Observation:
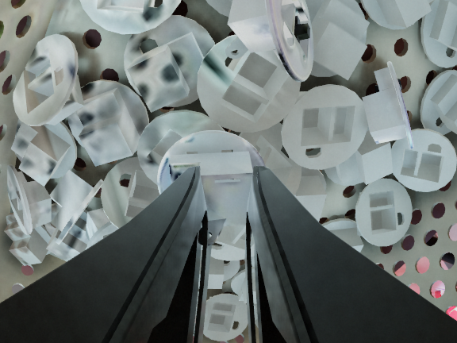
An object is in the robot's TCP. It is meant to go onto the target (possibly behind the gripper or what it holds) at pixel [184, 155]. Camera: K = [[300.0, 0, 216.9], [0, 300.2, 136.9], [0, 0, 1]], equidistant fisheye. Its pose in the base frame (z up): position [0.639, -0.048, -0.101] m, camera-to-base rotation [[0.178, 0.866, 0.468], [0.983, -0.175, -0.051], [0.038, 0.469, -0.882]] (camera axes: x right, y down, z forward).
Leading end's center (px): [212, 179]
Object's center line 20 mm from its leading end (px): [213, 217]
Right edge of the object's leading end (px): [265, 181]
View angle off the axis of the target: 32°
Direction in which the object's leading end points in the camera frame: [-0.03, -0.35, 0.94]
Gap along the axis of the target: 14.2 mm
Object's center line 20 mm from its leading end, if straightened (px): [214, 225]
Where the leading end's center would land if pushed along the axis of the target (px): [211, 155]

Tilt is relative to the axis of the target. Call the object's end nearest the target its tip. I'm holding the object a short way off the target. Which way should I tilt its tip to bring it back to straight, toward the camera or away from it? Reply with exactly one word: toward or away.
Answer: toward

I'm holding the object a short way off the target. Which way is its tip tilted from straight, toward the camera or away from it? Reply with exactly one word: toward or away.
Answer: away

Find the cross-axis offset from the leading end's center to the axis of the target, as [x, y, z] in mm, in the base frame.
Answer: [-1.8, -9.3, 0.0]

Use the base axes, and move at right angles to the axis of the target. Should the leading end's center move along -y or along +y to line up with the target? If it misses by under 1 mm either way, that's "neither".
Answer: -y

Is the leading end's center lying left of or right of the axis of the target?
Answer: Right

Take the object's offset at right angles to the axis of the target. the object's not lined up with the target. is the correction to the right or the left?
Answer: to the left

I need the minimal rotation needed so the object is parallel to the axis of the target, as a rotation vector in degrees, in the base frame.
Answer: [1, 8, 0]

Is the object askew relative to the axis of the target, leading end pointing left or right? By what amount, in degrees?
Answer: Right, 1°
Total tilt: 8°
